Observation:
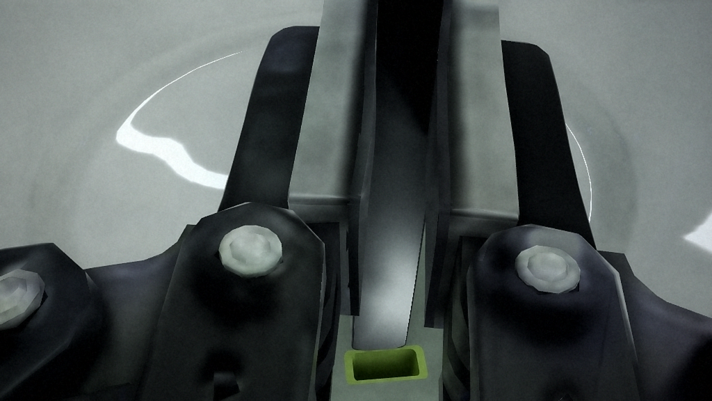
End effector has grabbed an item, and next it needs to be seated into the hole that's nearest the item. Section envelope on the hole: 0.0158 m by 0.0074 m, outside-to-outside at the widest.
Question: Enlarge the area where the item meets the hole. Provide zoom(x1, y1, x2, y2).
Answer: zoom(250, 111, 540, 401)
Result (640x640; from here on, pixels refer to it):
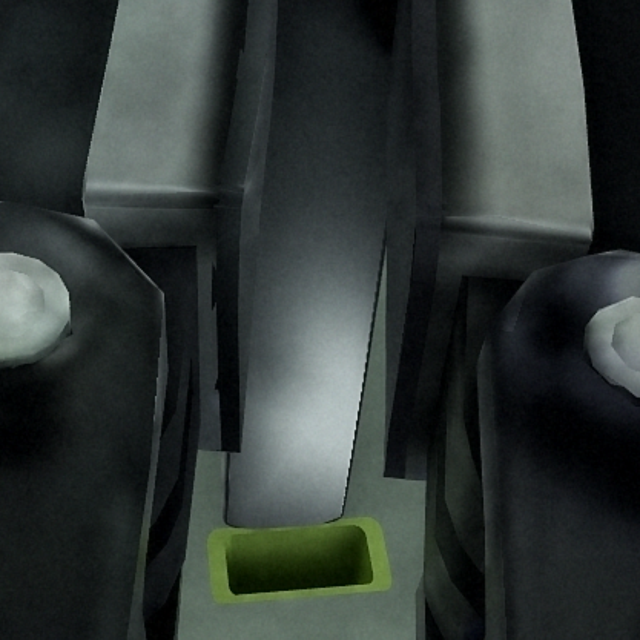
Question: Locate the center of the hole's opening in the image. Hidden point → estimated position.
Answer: (298, 559)
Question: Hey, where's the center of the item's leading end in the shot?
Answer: (281, 513)
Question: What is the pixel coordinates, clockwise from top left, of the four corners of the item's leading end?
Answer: (219, 503), (339, 496), (344, 523), (222, 531)
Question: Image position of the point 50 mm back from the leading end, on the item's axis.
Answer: (322, 71)
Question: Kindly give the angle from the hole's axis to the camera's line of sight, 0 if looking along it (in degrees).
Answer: 31°
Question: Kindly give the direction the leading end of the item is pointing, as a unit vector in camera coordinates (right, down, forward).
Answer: [-0.03, 0.76, 0.65]
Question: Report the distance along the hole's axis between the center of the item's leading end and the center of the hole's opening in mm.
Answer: 23.7 mm
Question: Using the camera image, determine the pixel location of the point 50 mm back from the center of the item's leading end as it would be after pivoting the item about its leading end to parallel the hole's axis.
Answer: (308, 103)
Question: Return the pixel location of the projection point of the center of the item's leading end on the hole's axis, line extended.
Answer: (308, 431)
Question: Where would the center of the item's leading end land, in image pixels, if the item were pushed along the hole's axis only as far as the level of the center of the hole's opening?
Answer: (273, 637)
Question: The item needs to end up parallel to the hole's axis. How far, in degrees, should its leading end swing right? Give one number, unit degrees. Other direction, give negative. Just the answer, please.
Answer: 1
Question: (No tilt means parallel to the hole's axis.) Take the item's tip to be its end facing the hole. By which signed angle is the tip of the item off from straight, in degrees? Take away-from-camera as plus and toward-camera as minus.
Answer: -4°
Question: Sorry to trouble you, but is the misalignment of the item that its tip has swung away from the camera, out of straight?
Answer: No
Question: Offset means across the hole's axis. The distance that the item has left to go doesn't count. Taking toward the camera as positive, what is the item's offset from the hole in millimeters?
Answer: 9.5 mm
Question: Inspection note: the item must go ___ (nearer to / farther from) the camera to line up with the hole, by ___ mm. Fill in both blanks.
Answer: Farther from, 9.5 mm
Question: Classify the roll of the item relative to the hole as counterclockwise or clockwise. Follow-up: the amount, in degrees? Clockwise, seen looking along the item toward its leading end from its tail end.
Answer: 0°
